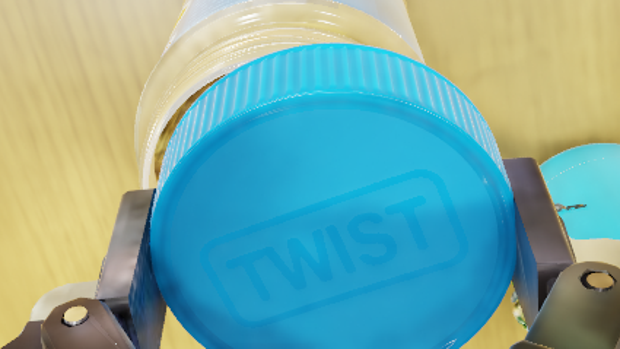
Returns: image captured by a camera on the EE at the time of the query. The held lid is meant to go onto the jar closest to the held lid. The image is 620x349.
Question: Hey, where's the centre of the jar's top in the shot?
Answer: [288, 194]

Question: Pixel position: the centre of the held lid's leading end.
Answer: [329, 200]

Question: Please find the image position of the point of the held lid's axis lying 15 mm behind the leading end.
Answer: [332, 242]

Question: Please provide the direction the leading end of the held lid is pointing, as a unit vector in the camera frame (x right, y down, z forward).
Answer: [0.03, -0.50, 0.87]

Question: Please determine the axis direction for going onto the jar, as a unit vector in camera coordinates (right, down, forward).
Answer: [0.04, -0.42, 0.91]

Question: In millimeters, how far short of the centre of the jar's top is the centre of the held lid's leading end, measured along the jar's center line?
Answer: 4.1 mm

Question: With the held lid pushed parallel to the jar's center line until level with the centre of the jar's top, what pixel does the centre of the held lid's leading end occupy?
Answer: [329, 190]

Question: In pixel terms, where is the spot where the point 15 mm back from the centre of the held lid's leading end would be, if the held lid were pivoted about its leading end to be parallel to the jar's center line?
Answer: [331, 236]

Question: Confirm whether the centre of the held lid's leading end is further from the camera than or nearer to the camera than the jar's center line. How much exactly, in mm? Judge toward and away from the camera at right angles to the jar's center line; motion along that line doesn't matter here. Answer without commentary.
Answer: Nearer, 0.8 mm

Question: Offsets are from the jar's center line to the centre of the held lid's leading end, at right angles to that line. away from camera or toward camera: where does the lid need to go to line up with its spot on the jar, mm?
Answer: away from camera, 0.8 mm

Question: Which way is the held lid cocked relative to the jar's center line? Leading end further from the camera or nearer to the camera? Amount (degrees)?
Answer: Nearer, 5 deg

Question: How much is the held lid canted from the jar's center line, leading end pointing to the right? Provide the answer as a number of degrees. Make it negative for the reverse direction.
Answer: 0
